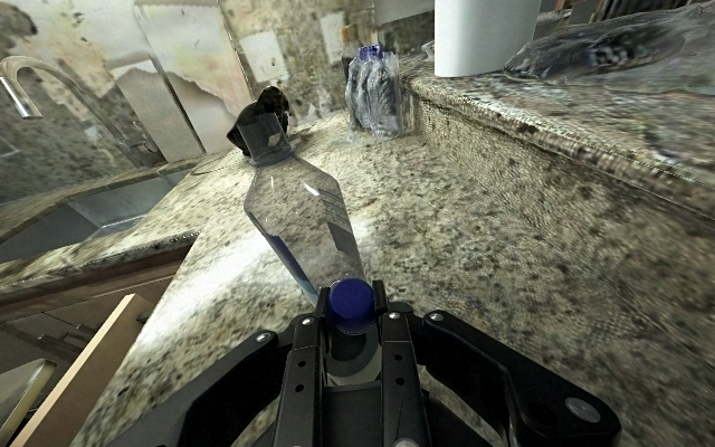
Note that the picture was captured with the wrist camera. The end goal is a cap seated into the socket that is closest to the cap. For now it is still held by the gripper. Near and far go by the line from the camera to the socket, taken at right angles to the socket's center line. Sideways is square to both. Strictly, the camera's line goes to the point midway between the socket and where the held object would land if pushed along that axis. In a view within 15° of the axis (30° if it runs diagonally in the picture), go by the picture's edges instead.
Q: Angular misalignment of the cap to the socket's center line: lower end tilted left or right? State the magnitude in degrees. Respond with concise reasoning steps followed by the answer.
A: Lower end at (354, 311)
20 mm back along its center line: (353, 297)
If it were straight, that would be at (347, 295)
The difference has a component of 4.0 px right
At about 1.68 px/mm, that's 4.0 / 1.68 = 2.4 mm
Its top leans asin(2.4 / 20) = 7° that way, so its lower end points left
So: Left, 7°

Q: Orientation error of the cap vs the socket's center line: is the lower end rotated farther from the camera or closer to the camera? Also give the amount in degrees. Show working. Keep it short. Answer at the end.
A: Lower end at (354, 311)
20 mm back along its center line: (353, 297)
If it were straight, that would be at (347, 295)
The difference has a component of 4.4 px closer to the camera
At about 1.43 px/mm, that's 4.4 / 1.43 = 3.1 mm
Its top leans asin(3.1 / 20) = 9° that way, so its lower end points farther from the camera
So: Farther, 9°

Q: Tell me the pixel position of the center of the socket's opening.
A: (345, 337)

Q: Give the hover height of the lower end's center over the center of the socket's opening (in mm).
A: 36.4 mm

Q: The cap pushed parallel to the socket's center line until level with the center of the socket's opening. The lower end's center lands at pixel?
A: (364, 334)

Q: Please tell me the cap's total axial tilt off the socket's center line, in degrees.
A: 11°
